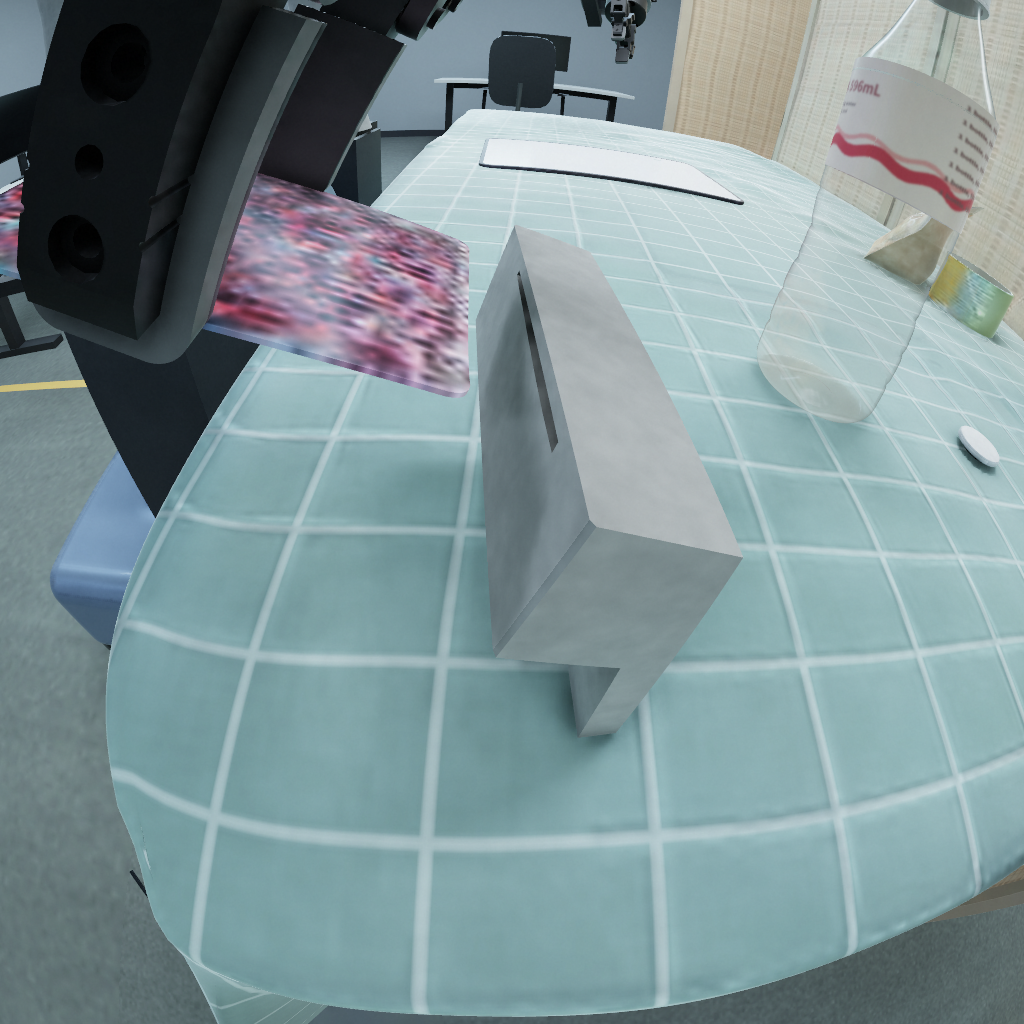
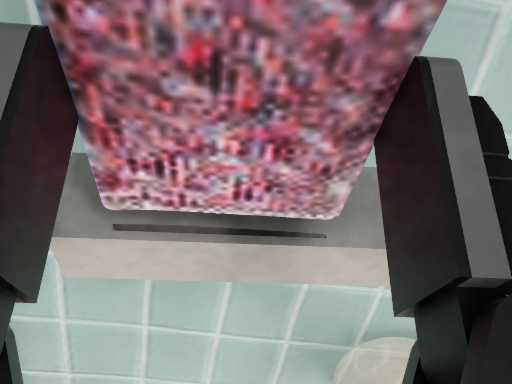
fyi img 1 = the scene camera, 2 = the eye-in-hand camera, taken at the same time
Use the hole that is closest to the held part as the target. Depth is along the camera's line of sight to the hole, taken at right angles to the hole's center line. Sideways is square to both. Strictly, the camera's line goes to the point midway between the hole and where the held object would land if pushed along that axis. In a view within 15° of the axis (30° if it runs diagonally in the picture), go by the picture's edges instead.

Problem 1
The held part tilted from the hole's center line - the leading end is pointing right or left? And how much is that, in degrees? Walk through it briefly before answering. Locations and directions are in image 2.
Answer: Leading end at (223, 212)
50 mm back along its center line: (234, 54)
If it were straight, that would be at (233, 35)
The difference has a component of 2.2 px right
At about 6.26 px/mm, that's 2.2 / 6.26 = 0.4 mm
Its tail end leans asin(0.4 / 50) = 0° that way
Final answer: 0°

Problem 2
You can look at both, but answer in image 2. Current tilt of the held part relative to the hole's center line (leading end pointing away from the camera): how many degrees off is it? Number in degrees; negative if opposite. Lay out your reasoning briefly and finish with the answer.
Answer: If it were straight, the held part would be seen about 35° from end-on
It's seen about 30° from end-on
Its tail end leans 35 - 30 = 5° towards the camera, so its leading end points away from the camera
Final answer: 5

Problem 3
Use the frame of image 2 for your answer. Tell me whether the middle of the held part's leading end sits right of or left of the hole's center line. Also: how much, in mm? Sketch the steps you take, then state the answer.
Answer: Leading end at (223, 212), hole at (220, 230)
Gap along the axis ≈ 12.2 mm
Pushed straight in, it lands at (221, 239)
Its miss has a component of 1.3 px right
Scale that way ≈ 3.74 px/mm
Offset = 1.3 / 3.74 = 0.3 mm
Final answer: right, 0.3 mm

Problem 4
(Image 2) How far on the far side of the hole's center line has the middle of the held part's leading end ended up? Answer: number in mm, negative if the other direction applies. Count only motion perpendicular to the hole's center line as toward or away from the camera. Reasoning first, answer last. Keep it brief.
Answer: Image 2: leading end at (223, 212), hole at (220, 230)
Image 1: leading end at (468, 302), hole at (531, 338)
Let g be the gap along the axis, d the offset away from image 2's camera, and s the offset to the right in image 2
s ≈ 0.3 mm
In image 2 it looks 4.4 mm out along the axis: 0.55 g + 0.84 d = 4.4
In image 1 it looks 11.5 mm out along the axis: 0.96 g + 0.12 d + 0.24 s = 11.5
Solving: g = 12.3 mm, d = -2.8 mm
Final answer: -2.8
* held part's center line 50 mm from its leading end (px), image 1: (181, 213)
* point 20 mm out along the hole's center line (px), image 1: (417, 305)
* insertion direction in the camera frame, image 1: [0.93, 0.19, 0.32]
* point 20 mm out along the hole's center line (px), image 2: (223, 184)
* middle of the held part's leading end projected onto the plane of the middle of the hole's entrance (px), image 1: (537, 323)

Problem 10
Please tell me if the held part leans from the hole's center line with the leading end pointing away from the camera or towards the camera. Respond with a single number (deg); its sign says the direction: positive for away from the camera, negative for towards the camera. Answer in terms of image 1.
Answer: 2

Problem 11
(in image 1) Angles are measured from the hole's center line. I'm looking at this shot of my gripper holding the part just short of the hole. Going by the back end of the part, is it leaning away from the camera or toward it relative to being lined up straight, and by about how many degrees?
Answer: Toward the camera, 2°
